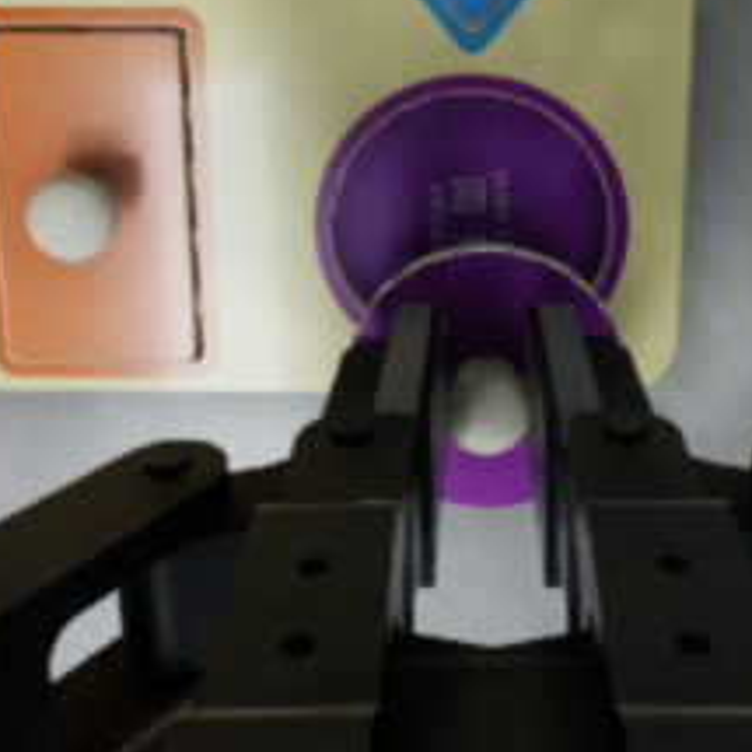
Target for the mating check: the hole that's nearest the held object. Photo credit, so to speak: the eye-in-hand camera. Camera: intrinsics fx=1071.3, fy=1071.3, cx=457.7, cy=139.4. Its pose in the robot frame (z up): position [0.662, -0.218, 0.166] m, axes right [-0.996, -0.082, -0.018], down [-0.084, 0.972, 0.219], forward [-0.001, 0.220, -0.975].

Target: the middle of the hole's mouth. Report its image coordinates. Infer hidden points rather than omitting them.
(471, 229)

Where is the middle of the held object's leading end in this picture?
(486, 373)

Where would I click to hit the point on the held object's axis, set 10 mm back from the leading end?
(486, 405)

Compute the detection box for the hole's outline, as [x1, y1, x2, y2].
[335, 95, 610, 359]

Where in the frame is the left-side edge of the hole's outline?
(331, 229)

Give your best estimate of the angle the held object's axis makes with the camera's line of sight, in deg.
26°

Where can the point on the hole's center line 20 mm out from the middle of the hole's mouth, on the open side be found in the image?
(470, 273)

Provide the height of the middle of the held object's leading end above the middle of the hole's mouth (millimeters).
6.8 mm

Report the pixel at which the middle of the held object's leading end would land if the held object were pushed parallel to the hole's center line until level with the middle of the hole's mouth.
(486, 355)

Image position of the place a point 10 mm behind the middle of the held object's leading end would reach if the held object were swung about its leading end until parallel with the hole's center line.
(487, 403)

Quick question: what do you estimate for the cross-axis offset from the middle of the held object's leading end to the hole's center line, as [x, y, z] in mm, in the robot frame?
[4.2, -20.7, 0.0]

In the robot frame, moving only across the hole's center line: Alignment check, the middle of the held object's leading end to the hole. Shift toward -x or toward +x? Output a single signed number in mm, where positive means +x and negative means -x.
4.2

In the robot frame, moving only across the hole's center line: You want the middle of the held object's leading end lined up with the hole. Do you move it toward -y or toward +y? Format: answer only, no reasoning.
-y

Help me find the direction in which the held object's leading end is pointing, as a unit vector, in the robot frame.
[-0.01, -0.02, -1.00]

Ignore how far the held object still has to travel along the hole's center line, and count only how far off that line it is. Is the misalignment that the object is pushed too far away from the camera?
Yes

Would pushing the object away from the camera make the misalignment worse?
Yes

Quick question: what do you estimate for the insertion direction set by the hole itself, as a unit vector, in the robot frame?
[0.00, 0.00, -1.00]

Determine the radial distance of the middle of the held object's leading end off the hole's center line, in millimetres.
21.1 mm
